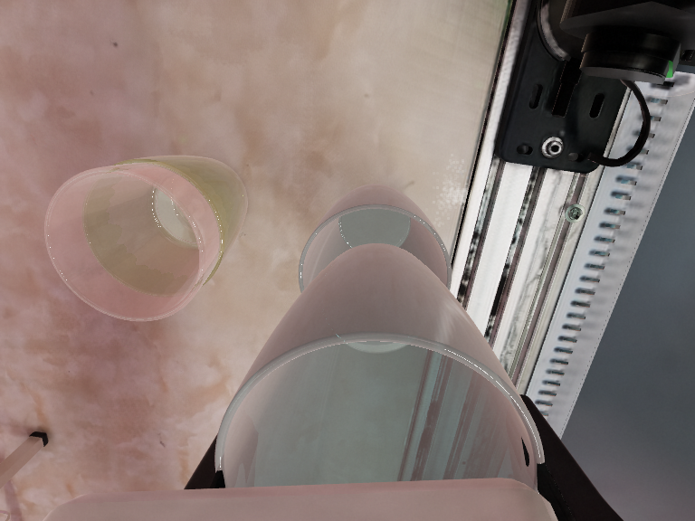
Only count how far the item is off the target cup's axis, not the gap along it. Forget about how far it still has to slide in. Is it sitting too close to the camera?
No

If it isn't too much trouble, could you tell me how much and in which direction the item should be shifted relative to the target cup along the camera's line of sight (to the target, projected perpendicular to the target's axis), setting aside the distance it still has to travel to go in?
3.9 mm toward the camera

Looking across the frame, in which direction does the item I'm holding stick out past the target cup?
To the right.

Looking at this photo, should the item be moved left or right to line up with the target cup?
It should be moved left.

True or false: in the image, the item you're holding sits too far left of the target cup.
False

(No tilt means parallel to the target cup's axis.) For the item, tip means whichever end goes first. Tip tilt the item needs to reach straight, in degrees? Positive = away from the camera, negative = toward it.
-3°

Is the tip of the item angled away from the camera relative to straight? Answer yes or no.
yes
